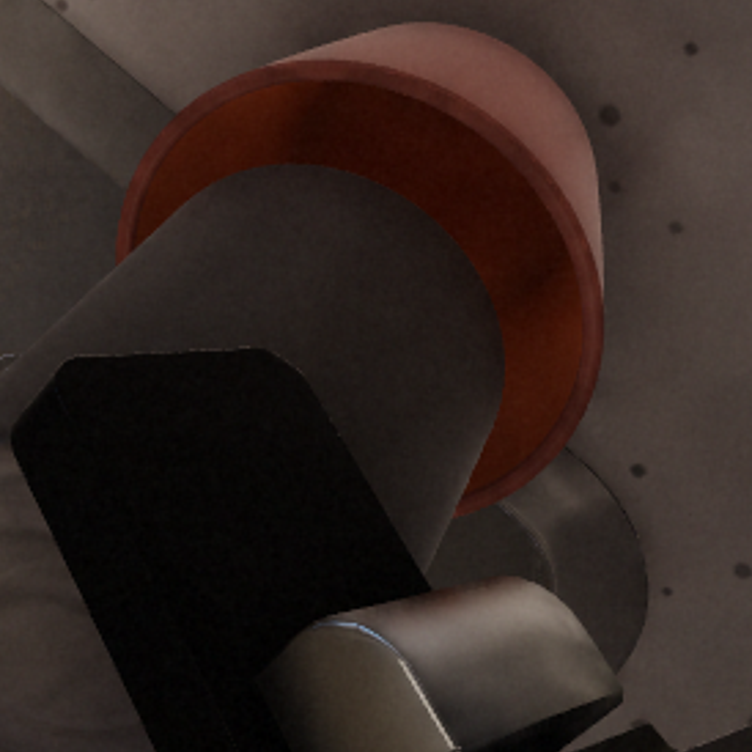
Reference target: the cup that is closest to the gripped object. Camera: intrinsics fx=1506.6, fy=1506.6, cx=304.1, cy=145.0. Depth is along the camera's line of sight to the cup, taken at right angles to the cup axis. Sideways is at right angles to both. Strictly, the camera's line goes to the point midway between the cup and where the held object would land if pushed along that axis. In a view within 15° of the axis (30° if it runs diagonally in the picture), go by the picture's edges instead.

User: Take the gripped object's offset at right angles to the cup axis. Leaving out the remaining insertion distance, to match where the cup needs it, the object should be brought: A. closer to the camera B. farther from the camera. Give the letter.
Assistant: A
